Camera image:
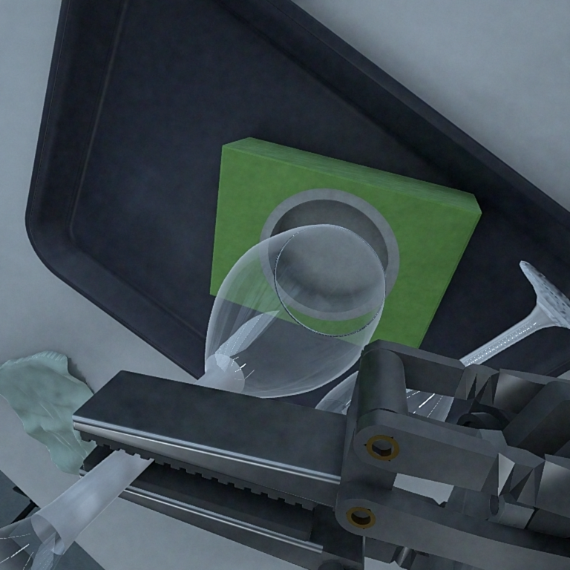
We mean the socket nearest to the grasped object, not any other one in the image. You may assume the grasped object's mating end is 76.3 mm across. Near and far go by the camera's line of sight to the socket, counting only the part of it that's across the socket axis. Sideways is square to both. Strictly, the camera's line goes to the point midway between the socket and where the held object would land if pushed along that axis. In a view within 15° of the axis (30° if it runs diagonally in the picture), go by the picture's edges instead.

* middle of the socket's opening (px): [325, 259]
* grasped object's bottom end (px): [326, 282]
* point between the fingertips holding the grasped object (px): [111, 426]
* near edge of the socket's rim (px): [353, 206]
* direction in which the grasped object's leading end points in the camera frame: [0.43, -0.31, 0.85]
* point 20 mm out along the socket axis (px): [317, 272]
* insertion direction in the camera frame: [0.31, -0.45, 0.84]
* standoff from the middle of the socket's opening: 20.8 mm
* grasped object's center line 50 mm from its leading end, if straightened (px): [304, 327]
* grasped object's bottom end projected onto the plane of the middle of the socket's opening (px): [333, 268]
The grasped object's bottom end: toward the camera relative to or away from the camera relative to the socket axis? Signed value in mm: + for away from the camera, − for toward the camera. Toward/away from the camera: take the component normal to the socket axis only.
2.7
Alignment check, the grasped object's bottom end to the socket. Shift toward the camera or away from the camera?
toward
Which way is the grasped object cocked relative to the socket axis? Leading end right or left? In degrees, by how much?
right, 10 degrees
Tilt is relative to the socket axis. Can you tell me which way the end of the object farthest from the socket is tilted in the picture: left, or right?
Left
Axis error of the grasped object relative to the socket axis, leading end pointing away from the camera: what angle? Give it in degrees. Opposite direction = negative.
4
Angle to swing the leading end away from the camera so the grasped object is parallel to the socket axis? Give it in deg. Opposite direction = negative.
-4
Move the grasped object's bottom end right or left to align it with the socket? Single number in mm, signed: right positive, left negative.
-7.5
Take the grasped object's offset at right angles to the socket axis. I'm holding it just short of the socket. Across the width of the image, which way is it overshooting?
To the right.
